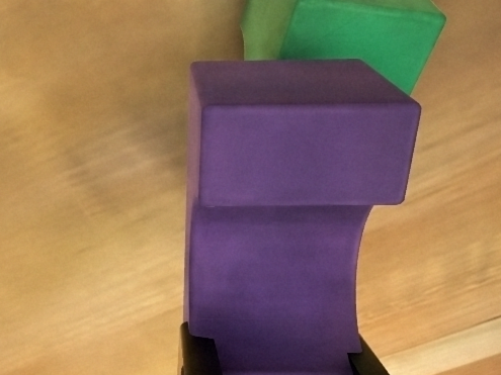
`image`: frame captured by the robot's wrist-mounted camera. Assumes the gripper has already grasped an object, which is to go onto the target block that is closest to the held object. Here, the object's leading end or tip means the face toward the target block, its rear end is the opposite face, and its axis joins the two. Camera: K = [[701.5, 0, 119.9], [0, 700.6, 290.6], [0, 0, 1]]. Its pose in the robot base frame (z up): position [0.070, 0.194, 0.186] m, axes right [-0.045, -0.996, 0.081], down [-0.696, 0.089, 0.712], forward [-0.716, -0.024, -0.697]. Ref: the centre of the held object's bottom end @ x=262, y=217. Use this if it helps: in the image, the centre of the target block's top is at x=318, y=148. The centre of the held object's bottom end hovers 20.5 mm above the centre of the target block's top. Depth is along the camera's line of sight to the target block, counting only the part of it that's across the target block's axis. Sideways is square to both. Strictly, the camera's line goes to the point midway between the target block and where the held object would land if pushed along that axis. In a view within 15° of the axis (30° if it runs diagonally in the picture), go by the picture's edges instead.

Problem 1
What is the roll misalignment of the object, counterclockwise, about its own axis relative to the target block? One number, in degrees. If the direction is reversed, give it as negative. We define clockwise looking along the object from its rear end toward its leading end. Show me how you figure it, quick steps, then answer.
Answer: Across its leading end, its midline runs from x=185, y=217 to x=340, y=216
Matched to the target block, that would run from x=186, y=205 to x=337, y=228
So it's rolled about 10° counterclockwise
Answer: +10
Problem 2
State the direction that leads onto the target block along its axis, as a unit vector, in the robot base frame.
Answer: [0.00, 0.00, -1.00]
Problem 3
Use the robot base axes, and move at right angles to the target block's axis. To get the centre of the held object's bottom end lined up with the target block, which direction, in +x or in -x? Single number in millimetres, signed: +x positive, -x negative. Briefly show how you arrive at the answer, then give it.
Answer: Move right ≈ 19.1 mm, along [0.41, -0.91, 0.00]
Move away from the camera ≈ 4.0 mm, along [-0.91, -0.41, 0.00]
x: 19.1 × 0.41 + 4.0 × -0.91 = 4.2 mm
Answer: +4.2
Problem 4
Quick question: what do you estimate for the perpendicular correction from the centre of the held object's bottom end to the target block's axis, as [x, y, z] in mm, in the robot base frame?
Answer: [4.3, -19.1, 0.0]
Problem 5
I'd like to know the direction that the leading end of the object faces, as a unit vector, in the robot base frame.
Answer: [-0.28, -0.10, -0.95]
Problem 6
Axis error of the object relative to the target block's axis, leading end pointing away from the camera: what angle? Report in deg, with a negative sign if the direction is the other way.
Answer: +17
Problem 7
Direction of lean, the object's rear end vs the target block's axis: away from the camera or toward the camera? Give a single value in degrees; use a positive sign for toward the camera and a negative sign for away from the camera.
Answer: +17
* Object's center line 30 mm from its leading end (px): x=283, y=275
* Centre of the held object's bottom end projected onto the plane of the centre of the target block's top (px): x=245, y=167
